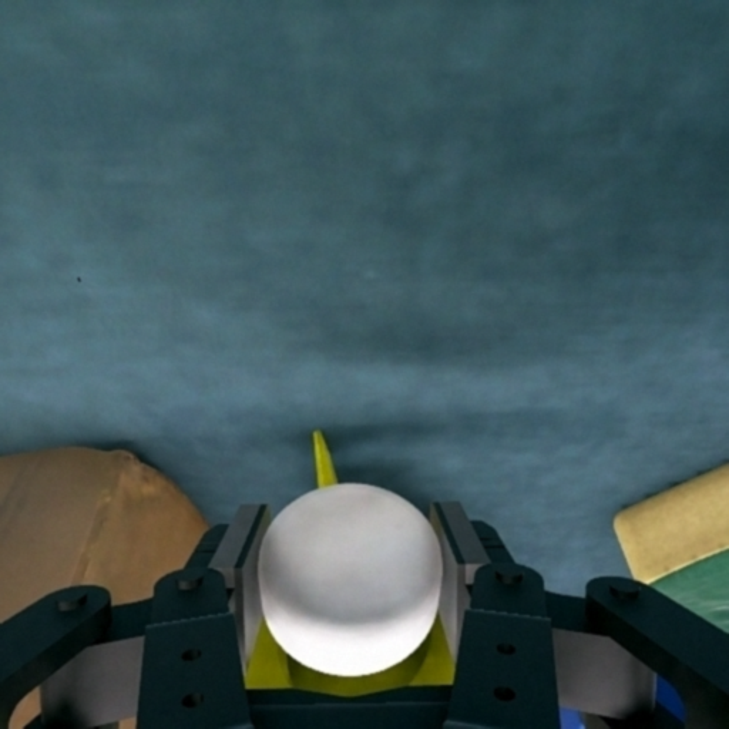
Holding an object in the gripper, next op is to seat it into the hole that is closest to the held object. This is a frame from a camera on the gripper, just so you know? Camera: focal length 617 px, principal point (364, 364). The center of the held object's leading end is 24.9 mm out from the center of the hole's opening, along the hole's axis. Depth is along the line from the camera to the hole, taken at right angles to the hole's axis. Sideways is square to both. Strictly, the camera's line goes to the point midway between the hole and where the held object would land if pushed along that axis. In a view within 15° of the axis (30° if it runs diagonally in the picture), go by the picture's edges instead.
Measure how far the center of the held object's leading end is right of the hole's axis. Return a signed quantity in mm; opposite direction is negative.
+4
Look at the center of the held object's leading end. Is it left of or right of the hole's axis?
Right
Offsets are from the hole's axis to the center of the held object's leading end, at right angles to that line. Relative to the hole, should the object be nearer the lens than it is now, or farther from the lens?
Farther
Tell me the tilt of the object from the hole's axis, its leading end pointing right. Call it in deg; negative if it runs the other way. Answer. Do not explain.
-14
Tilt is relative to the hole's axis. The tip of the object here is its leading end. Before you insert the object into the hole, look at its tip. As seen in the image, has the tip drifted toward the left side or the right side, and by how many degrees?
The left side, 14 degrees
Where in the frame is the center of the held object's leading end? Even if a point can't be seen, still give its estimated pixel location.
(350, 586)
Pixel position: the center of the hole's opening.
(353, 626)
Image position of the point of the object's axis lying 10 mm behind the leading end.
(350, 561)
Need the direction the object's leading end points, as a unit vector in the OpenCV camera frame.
[-0.02, 0.78, 0.62]
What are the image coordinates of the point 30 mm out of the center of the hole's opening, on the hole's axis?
(323, 570)
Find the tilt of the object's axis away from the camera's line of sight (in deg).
32
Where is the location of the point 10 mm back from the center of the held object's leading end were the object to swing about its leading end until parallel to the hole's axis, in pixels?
(340, 565)
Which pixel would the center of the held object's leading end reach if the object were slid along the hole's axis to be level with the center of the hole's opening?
(372, 632)
